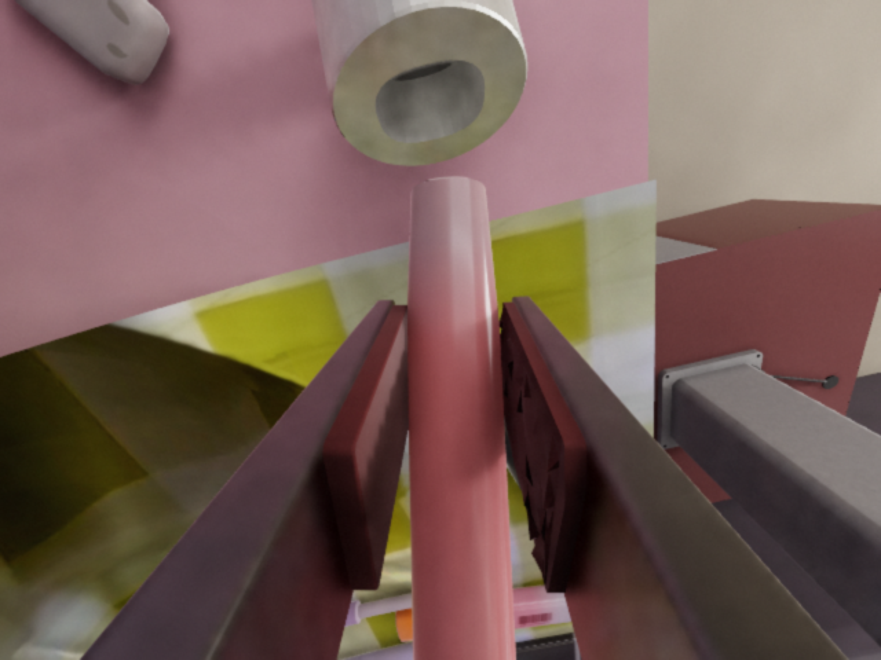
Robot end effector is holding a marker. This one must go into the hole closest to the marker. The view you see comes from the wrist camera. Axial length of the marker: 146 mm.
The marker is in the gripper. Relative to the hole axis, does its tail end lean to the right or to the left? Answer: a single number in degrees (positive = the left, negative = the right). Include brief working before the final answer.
Leading end at (448, 189)
50 mm back along its center line: (456, 423)
If it were straight, that would be at (498, 419)
The difference has a component of 42.4 px to the left
At about 4.96 px/mm, that's 42.4 / 4.96 = 8.5 mm
Its tail end leans asin(8.5 / 50) = 10° that way, so its leading end points to the right
Answer: 10
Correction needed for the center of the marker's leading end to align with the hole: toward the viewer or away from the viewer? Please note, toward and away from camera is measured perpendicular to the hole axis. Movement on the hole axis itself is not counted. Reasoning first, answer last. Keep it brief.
Leading end at (448, 189), hole at (431, 107)
Gap along the axis ≈ 15.1 mm
Pushed straight in, it lands at (434, 126)
Its miss has a component of 19.7 px away from the viewer
Scale that way ≈ 3.33 px/mm
Offset = 19.7 / 3.33 = 5.9 mm
Answer: toward
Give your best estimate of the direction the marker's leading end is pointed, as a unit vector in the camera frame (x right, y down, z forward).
[-0.03, -0.99, 0.11]
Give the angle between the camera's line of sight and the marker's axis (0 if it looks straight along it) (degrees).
62
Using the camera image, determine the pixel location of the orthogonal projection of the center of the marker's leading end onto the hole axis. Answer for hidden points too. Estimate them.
(446, 174)
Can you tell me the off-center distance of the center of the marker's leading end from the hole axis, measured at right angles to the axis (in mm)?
5.9
